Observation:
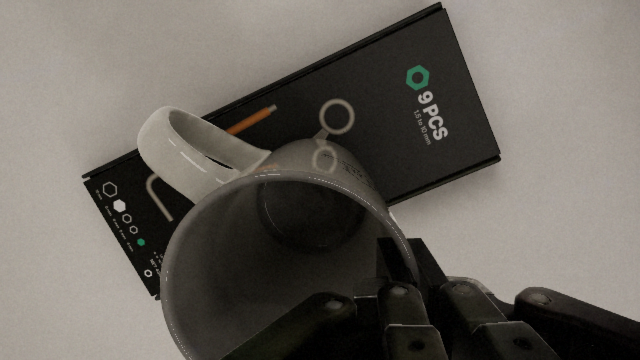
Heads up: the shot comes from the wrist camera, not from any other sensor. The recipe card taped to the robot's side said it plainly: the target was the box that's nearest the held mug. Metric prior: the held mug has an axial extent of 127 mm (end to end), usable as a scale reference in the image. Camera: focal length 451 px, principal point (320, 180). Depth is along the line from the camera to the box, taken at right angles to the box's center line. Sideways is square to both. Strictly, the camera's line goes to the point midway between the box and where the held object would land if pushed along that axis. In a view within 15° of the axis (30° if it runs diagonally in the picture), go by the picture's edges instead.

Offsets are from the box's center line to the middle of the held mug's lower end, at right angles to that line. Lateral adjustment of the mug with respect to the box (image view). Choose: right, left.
Left
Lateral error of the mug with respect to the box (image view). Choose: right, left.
Right
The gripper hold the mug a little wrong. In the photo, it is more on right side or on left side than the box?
Right side
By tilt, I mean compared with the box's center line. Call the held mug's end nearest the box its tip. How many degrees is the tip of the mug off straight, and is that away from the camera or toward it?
3°, away from the camera
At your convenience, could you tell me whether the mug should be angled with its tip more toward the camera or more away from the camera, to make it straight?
Toward
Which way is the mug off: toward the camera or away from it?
Away from the camera, 5 mm.
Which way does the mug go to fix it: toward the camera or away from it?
Toward the camera, 5 mm.
